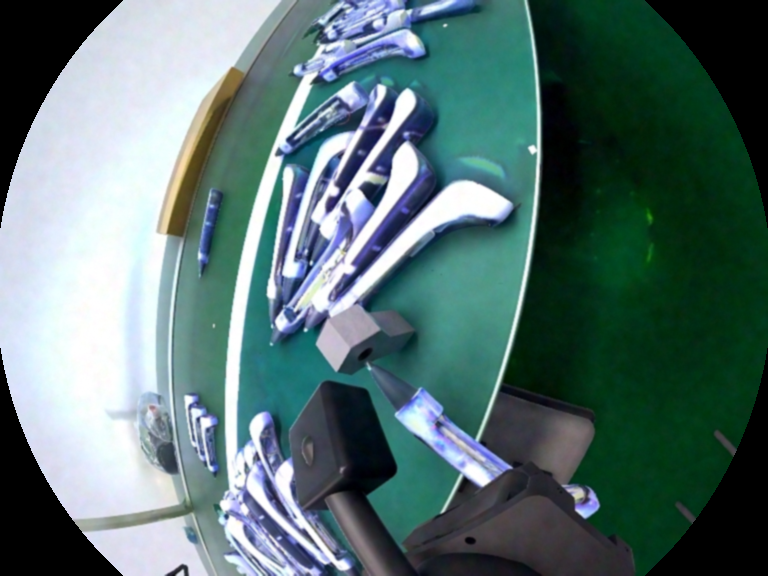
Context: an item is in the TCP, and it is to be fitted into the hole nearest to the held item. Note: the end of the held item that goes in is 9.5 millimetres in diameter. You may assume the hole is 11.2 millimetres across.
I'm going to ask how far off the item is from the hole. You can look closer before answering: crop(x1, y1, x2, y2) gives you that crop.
crop(310, 330, 410, 430)
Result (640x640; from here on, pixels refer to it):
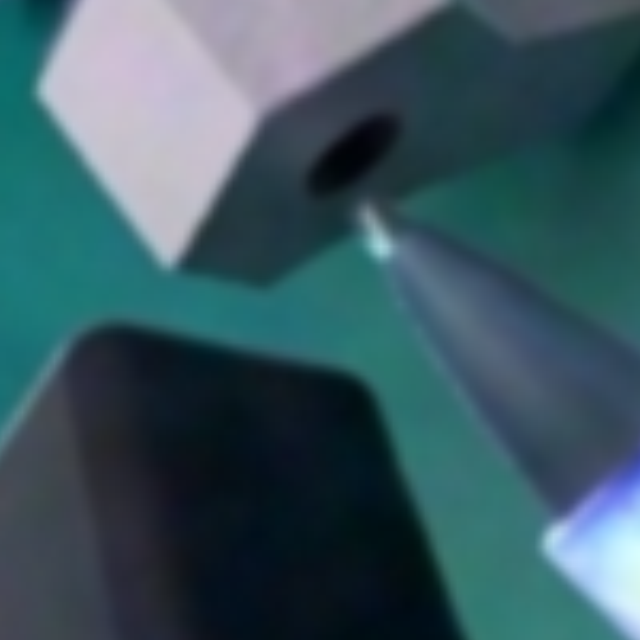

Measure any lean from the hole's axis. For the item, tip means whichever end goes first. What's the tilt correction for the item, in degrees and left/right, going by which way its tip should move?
7° right

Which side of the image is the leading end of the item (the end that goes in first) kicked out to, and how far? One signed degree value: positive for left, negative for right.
7°

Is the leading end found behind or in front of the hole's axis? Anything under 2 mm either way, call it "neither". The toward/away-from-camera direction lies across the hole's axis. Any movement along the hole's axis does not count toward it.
neither

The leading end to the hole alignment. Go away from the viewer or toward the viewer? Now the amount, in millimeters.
0 mm

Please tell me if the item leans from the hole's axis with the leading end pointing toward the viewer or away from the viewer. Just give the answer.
Toward

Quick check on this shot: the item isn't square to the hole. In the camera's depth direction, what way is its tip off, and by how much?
Toward the camera, 11°

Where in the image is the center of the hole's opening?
(353, 156)

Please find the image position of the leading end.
(357, 202)

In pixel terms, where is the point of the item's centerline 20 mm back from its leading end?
(522, 351)

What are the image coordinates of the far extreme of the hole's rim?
(366, 172)

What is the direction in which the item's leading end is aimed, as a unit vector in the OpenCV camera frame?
[-0.74, -0.61, 0.29]

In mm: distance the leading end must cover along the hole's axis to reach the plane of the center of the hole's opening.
4 mm

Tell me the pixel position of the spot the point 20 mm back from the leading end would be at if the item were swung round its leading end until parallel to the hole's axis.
(499, 366)

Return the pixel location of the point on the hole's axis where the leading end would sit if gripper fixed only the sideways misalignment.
(377, 184)

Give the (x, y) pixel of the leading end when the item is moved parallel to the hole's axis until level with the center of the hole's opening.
(333, 174)
